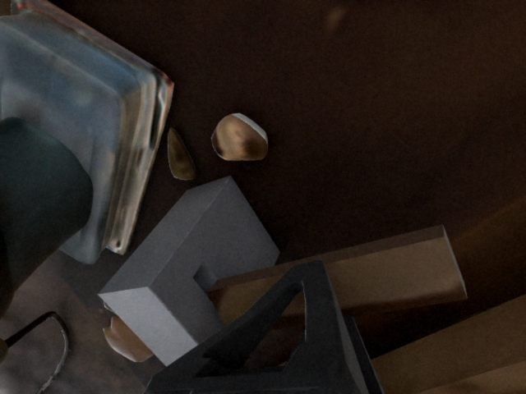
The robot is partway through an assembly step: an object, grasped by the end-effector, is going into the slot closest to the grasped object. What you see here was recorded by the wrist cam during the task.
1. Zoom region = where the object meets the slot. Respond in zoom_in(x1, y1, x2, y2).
zoom_in(50, 94, 350, 394)
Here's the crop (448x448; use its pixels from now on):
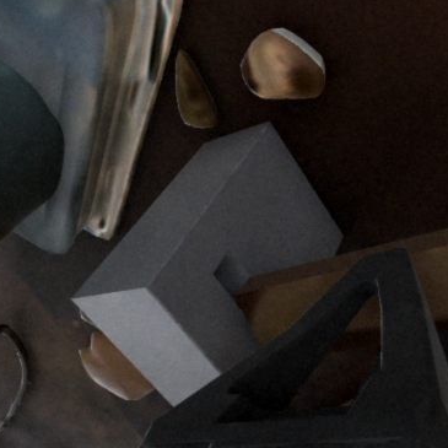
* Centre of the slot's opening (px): [243, 289]
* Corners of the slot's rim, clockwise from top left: [229, 248], [270, 302], [256, 329], [212, 273]
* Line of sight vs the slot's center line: 47 degrees
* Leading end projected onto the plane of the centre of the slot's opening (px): [246, 320]
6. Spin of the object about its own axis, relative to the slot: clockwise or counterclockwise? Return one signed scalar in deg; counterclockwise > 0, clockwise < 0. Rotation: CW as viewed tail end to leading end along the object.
-14
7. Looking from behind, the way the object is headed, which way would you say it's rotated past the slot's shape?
Clockwise.
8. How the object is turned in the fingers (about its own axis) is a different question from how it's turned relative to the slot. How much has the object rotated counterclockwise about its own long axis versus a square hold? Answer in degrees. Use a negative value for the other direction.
-12
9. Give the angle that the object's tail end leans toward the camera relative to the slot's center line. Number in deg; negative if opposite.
-5
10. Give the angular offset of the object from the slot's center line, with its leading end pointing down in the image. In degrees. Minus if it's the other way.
5
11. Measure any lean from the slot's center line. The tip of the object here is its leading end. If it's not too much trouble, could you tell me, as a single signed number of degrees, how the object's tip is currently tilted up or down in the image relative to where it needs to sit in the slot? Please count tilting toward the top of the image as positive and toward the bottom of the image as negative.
-5°
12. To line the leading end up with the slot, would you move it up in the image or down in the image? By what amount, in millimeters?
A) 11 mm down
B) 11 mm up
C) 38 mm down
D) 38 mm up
B
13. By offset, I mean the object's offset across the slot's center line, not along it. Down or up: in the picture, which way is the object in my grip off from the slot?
down
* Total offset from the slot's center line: 11 mm
